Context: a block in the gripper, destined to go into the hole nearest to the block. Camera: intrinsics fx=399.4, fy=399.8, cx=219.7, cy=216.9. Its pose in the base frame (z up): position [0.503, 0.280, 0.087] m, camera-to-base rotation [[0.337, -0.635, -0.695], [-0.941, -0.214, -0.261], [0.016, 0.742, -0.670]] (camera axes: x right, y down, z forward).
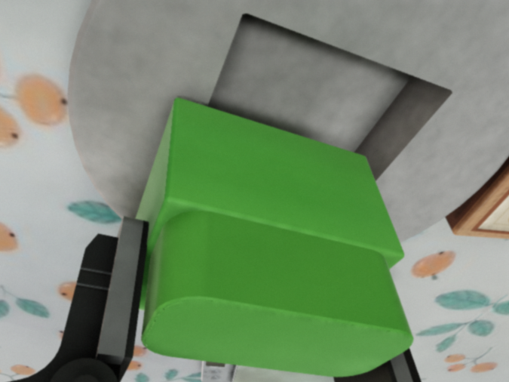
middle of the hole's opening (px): (298,148)
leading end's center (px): (237,198)
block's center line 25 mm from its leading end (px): (241,257)
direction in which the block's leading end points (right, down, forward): [-0.02, -0.75, 0.66]
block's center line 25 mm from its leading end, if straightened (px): (240,257)
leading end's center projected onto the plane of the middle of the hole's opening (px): (236,190)

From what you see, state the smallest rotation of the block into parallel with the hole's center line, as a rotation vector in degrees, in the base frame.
[-1, 1, 0]

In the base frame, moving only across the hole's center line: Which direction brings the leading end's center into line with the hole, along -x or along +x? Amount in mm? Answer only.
+x, 24 mm

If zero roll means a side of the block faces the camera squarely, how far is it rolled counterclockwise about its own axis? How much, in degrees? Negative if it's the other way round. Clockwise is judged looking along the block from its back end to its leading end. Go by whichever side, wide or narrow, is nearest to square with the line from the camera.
-25

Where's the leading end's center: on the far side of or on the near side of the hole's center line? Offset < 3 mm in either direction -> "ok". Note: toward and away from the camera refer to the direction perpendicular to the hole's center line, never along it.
far side

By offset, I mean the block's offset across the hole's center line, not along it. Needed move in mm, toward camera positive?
14 mm

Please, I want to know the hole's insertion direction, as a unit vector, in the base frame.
[0.00, 0.00, -1.00]

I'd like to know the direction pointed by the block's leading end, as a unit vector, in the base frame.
[0.01, 0.01, -1.00]

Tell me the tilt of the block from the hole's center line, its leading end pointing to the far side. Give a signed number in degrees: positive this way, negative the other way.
-1

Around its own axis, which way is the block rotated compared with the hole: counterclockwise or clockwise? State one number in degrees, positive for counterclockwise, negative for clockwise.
-1

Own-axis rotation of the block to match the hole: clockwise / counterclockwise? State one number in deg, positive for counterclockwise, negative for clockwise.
1
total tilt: 1 degree
